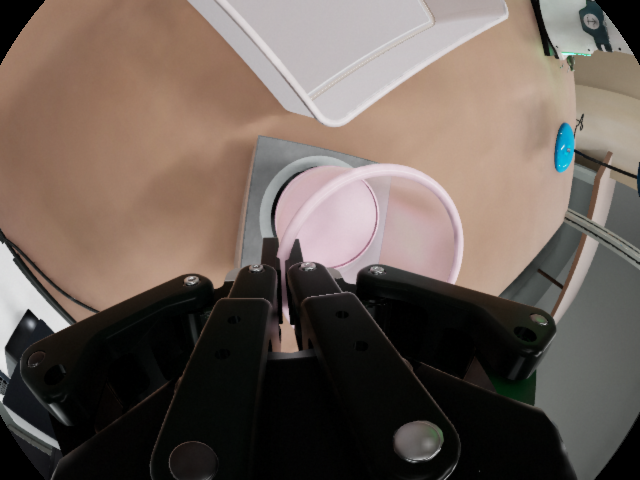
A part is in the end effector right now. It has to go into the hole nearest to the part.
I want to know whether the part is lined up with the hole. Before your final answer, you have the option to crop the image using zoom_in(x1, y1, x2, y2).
zoom_in(240, 120, 450, 330)
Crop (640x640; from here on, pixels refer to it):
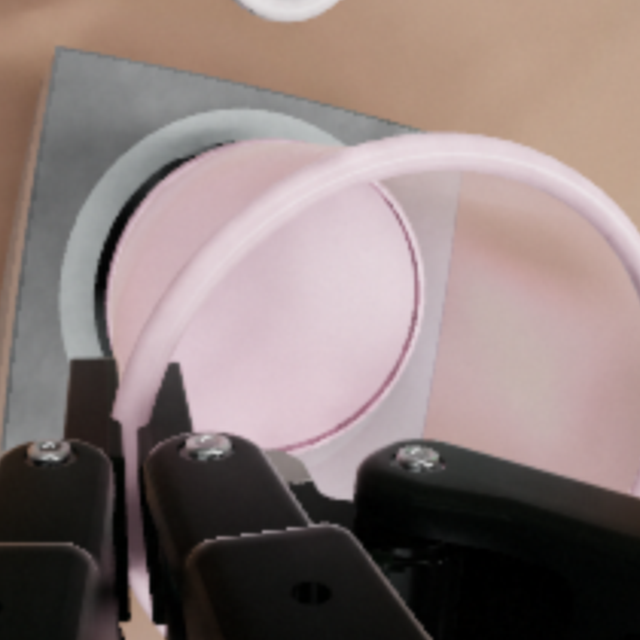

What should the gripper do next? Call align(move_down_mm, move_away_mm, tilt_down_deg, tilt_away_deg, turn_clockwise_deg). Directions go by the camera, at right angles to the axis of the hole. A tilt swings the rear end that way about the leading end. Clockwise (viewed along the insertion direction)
align(0.0, -0.9, -11, 5, 0)
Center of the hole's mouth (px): (252, 300)
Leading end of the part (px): (269, 303)
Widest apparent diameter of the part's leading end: 323 px
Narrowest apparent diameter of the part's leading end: 303 px
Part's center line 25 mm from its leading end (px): (297, 329)
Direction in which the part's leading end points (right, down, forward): [-0.22, -0.31, 0.93]
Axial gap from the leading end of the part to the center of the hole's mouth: 11 mm
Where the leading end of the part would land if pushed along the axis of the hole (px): (255, 300)
